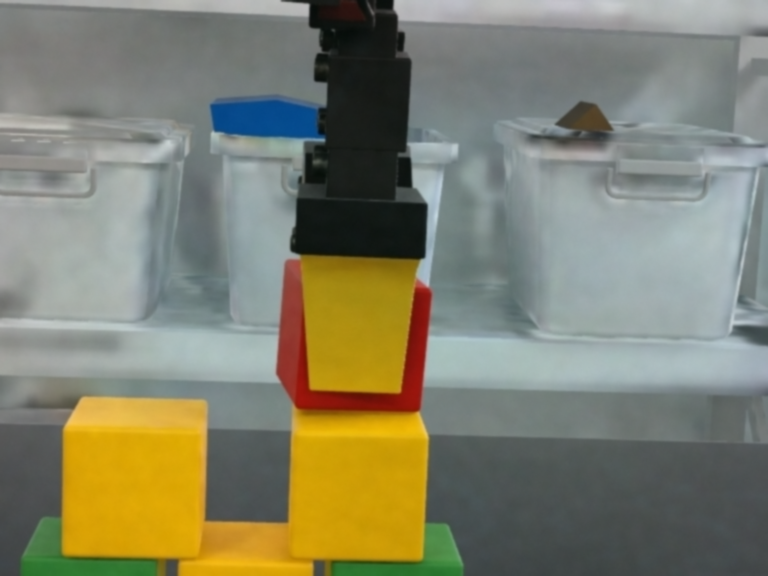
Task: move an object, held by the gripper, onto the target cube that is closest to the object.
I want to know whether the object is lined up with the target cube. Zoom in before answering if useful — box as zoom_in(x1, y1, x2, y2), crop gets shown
zoom_in(220, 230, 500, 510)
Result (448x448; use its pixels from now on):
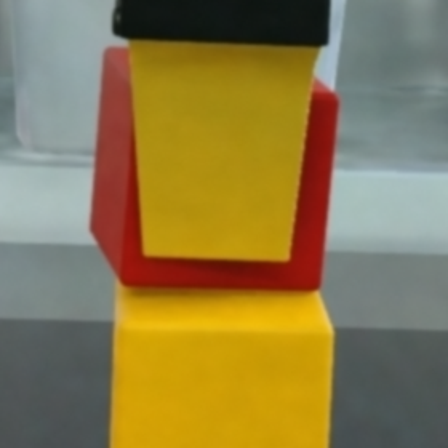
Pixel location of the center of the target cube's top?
(221, 298)
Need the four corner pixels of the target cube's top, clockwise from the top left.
(115, 272), (316, 277), (335, 327), (117, 322)
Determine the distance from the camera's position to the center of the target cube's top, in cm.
35.8 cm
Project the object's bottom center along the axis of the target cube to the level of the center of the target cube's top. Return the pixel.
(201, 273)
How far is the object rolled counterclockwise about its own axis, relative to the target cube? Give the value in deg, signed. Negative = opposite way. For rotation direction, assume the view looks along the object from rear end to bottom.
9
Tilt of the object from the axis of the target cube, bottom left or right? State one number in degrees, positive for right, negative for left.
-3
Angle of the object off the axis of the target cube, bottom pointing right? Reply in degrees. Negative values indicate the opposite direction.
-3
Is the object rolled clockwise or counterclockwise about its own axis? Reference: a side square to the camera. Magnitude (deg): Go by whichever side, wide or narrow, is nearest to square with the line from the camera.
counterclockwise, 13°
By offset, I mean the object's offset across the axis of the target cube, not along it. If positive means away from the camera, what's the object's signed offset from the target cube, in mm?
+15.5 mm
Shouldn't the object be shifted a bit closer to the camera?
Yes
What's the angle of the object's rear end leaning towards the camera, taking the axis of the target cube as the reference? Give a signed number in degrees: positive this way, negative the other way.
3
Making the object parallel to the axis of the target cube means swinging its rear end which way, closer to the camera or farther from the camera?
farther
